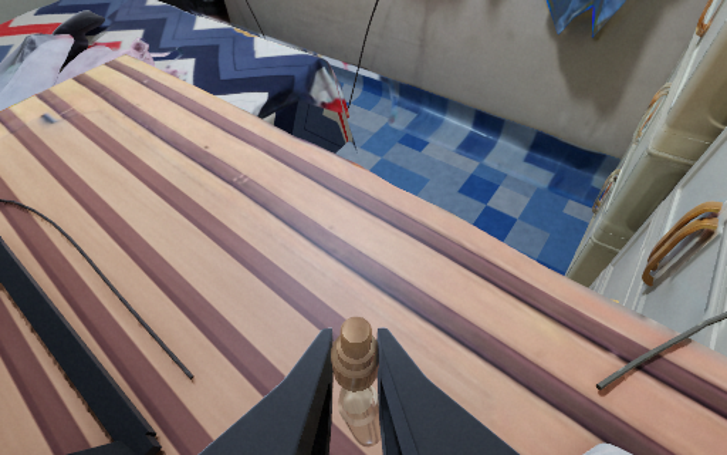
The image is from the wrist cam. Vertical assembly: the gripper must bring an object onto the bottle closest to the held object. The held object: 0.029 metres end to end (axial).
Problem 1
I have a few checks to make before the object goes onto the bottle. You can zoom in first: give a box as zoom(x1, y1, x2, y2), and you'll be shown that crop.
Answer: zoom(290, 305, 440, 455)
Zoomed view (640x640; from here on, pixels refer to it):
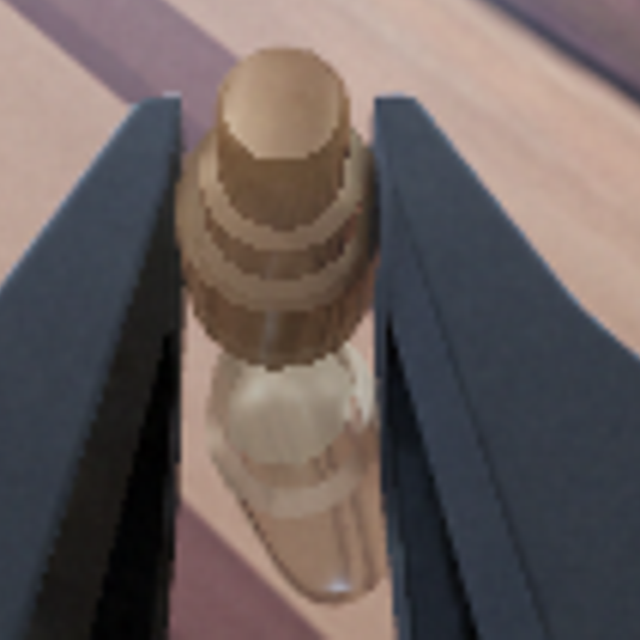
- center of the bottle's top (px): (282,384)
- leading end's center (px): (281,266)
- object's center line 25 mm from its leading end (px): (281,130)
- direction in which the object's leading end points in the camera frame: [-0.02, 0.62, 0.78]
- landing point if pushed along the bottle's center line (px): (287,288)

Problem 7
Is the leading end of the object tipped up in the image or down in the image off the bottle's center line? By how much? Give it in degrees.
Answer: down, 2°

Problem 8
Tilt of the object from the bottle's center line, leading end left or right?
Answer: left

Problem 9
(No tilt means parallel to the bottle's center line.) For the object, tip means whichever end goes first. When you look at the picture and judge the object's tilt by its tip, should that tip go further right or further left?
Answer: The tip should go further right.

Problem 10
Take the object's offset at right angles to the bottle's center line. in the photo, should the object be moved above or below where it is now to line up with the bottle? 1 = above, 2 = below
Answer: 2
